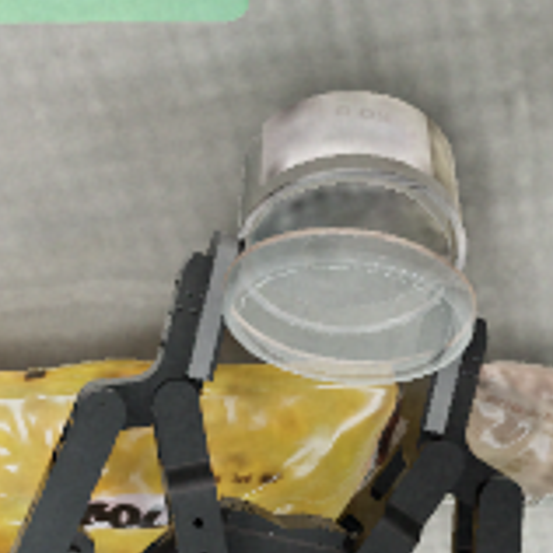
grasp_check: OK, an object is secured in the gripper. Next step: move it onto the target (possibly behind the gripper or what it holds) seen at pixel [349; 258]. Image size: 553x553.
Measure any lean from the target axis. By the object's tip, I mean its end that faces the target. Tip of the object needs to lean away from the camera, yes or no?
Yes
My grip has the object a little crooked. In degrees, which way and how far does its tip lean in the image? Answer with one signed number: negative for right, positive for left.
-7°
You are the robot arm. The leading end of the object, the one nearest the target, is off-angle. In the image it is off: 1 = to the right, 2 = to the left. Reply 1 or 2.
1
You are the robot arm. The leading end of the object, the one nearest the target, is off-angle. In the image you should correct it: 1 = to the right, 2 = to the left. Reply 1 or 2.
2
